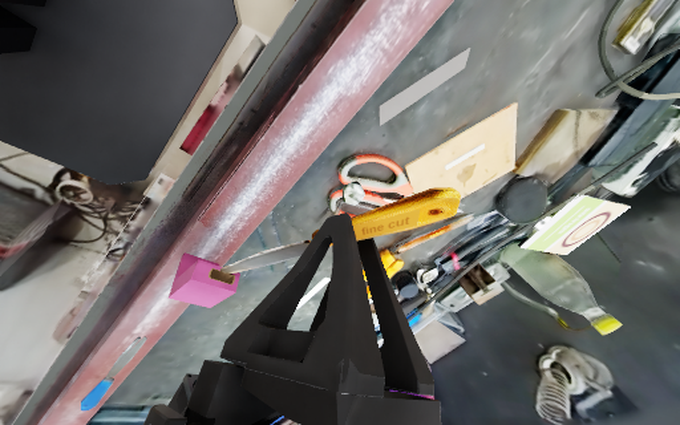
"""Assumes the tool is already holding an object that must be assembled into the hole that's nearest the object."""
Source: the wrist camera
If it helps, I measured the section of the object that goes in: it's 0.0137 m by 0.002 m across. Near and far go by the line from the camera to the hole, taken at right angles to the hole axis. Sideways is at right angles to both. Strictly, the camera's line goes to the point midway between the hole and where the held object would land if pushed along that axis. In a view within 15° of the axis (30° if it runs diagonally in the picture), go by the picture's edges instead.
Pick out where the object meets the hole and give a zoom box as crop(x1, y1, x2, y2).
crop(130, 200, 270, 340)
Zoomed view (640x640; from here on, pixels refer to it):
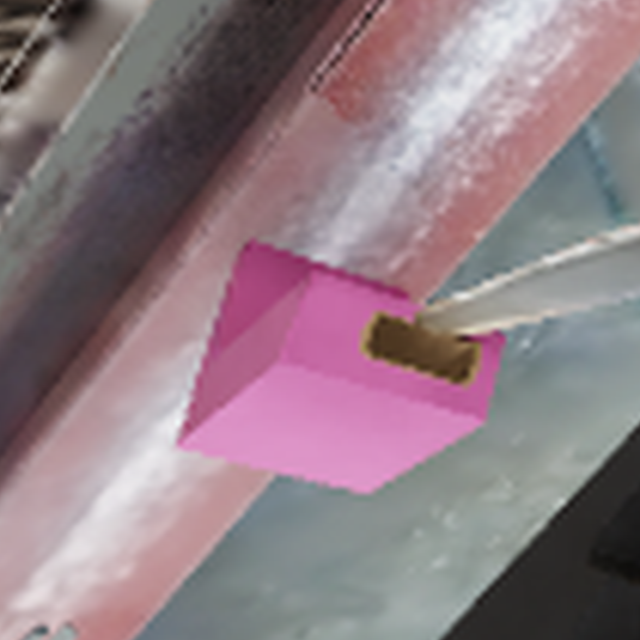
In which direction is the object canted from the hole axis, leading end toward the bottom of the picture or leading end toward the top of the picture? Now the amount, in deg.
Up, 11°
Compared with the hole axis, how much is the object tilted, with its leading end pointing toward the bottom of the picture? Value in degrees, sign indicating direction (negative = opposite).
-11
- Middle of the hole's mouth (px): (423, 349)
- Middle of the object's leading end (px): (425, 325)
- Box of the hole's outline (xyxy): [363, 312, 478, 385]
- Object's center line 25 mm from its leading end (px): (503, 303)
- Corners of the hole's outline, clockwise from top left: (377, 312), (478, 345), (467, 385), (363, 353)
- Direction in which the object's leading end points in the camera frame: [-0.79, 0.29, 0.54]
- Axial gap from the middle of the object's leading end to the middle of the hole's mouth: 2.6 mm
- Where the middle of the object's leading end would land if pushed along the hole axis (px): (418, 330)
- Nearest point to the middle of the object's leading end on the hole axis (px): (429, 344)
